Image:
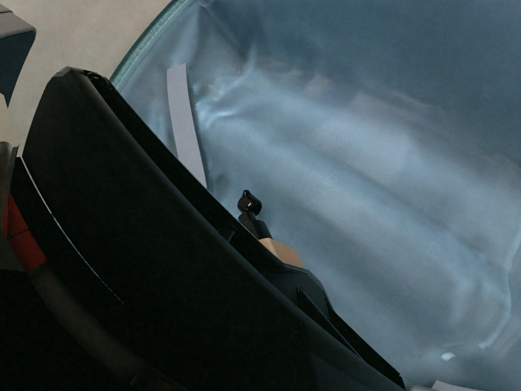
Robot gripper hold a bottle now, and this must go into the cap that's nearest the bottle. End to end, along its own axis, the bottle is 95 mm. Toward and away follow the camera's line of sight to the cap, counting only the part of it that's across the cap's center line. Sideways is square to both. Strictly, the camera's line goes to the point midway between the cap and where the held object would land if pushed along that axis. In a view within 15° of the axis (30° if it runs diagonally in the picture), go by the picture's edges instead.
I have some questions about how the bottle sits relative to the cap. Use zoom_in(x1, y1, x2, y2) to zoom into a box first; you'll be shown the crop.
zoom_in(180, 150, 280, 250)
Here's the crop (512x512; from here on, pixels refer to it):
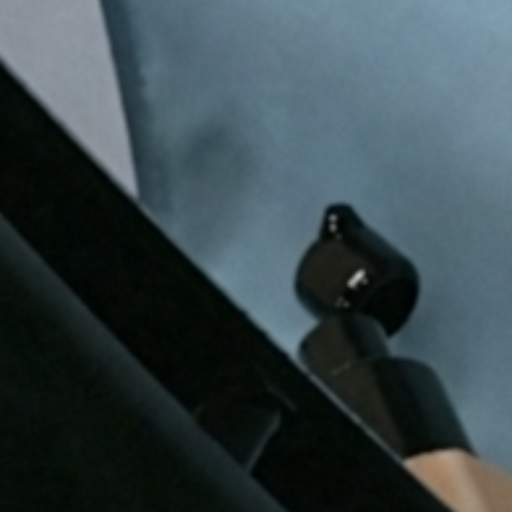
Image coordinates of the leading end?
(339, 345)
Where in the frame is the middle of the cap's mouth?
(386, 312)
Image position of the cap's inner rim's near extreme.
(369, 295)
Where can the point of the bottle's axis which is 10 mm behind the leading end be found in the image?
(364, 405)
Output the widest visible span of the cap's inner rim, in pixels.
82
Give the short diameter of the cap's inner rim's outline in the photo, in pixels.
45
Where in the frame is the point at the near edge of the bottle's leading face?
(317, 323)
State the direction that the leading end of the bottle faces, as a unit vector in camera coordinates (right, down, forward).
[-0.33, -0.65, 0.68]
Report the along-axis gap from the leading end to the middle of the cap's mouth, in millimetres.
5
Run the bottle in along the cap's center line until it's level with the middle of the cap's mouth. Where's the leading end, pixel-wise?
(317, 324)
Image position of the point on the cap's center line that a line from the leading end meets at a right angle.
(407, 331)
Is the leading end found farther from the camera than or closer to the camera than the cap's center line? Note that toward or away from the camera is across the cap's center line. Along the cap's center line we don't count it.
closer
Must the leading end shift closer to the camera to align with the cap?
no
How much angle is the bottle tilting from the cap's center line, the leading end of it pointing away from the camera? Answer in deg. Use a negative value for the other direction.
9.2
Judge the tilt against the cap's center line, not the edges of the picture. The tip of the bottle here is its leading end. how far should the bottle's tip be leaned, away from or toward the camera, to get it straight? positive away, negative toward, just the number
-9.2°
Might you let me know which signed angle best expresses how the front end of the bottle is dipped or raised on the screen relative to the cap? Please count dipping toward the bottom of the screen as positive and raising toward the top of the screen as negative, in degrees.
-18.2°
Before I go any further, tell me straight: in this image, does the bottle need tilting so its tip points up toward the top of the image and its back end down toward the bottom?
No
